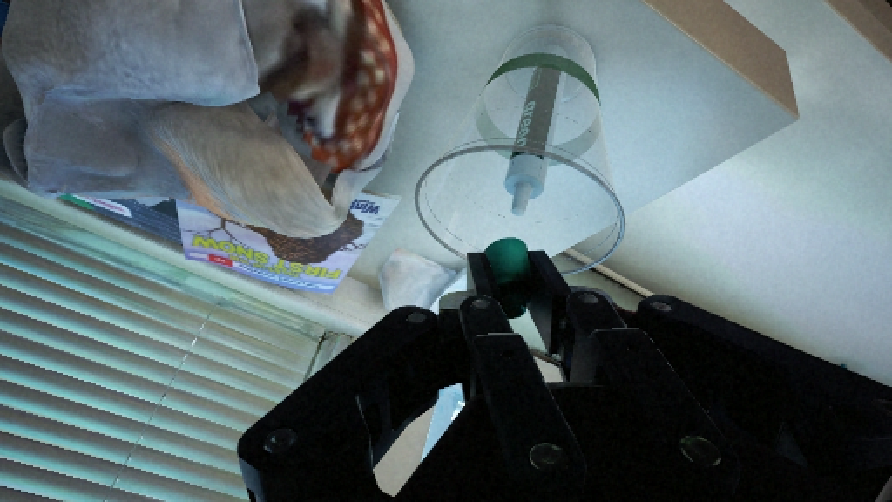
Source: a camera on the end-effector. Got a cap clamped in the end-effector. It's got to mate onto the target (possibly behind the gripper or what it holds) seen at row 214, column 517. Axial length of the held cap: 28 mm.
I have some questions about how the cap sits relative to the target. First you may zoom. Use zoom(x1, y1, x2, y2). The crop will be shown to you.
zoom(410, 130, 590, 310)
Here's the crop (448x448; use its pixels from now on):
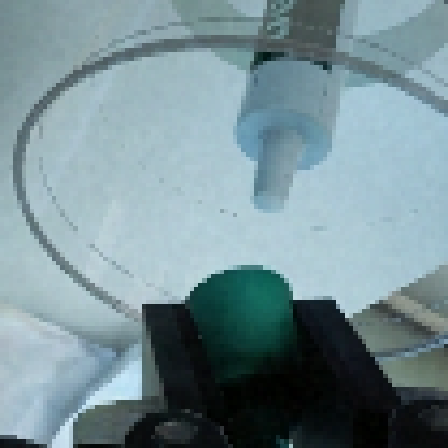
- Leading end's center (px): (236, 300)
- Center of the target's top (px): (267, 209)
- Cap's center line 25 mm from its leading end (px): (252, 437)
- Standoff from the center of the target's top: 2.5 cm
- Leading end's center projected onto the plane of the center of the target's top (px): (263, 176)
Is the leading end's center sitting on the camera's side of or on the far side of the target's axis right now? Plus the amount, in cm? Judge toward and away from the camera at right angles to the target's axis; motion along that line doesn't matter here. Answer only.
Camera's side, 0.9 cm
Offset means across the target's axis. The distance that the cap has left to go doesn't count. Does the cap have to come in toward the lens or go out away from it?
out
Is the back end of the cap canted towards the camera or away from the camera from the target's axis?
Towards
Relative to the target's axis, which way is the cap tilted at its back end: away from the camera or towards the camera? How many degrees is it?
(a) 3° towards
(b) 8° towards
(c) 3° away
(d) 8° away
b
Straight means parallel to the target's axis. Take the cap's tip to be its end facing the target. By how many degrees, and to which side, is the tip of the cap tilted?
15° to the left
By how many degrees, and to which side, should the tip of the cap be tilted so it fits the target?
15° to the right
